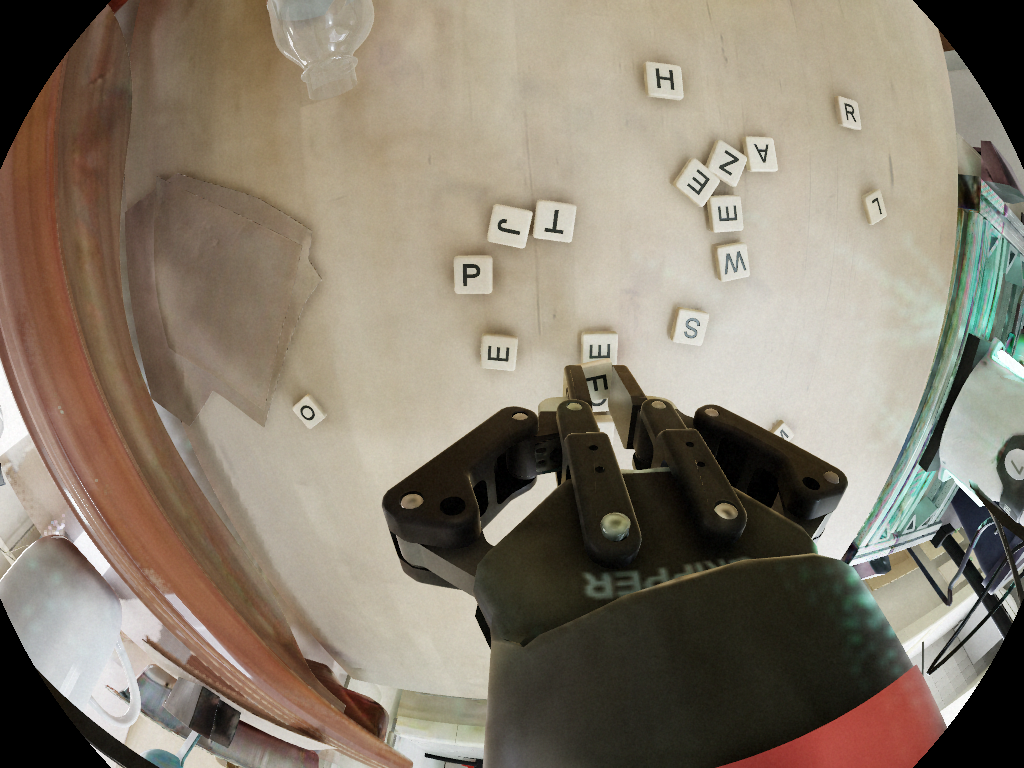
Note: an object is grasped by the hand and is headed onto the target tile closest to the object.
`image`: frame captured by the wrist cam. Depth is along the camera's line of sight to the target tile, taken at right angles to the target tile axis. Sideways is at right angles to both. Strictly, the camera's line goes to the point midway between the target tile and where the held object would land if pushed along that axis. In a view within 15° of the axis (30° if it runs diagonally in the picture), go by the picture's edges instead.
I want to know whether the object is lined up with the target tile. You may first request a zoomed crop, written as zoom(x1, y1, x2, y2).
zoom(540, 300, 660, 420)
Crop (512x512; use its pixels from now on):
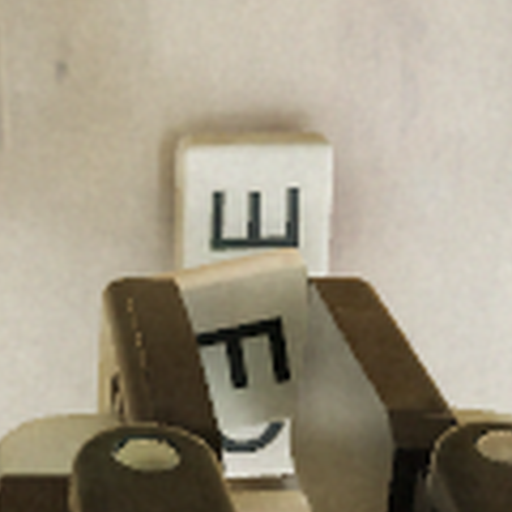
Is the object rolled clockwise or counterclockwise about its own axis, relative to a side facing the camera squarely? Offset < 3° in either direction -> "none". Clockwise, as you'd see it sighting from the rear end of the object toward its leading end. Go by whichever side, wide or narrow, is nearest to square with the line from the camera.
Clockwise
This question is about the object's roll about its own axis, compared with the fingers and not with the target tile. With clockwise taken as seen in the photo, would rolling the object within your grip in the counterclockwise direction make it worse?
Yes
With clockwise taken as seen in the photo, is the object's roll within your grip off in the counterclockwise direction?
Yes
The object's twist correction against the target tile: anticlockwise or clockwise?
The twist correction is clockwise.
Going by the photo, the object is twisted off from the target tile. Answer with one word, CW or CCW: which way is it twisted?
CCW
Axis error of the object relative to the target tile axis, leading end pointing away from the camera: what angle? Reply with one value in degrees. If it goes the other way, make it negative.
-5
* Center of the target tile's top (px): (257, 217)
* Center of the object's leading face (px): (225, 338)
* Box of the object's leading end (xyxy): [122, 242, 321, 428]
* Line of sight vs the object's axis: 32°
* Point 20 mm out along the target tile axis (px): (285, 280)
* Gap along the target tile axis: 29.3 mm
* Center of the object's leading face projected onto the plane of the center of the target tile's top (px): (192, 237)
